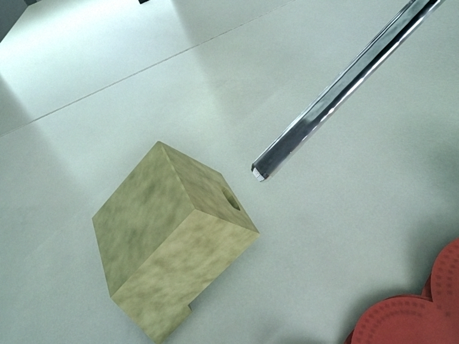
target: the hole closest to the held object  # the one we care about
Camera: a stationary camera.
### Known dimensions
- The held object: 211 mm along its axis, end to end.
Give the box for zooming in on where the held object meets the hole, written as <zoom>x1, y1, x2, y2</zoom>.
<zoom>200, 90, 350, 240</zoom>
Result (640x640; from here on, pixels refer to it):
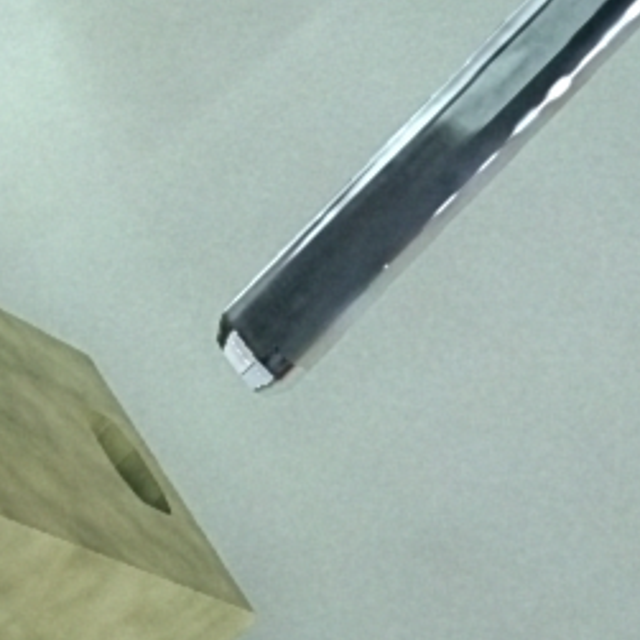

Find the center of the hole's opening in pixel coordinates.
(126,459)

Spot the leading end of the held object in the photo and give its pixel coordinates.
(239,367)

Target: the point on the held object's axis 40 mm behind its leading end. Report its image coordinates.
(555,44)

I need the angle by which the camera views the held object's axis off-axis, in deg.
78°

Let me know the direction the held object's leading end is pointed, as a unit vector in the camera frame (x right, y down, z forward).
[-0.67, 0.70, 0.25]

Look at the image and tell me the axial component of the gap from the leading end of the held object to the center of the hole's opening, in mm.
13.8 mm

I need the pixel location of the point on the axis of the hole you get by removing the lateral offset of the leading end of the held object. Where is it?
(225,356)

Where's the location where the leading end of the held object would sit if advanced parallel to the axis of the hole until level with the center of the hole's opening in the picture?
(140,469)

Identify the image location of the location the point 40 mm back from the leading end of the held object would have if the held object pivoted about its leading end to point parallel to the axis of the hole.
(554,44)

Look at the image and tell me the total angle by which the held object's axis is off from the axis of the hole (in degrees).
1°
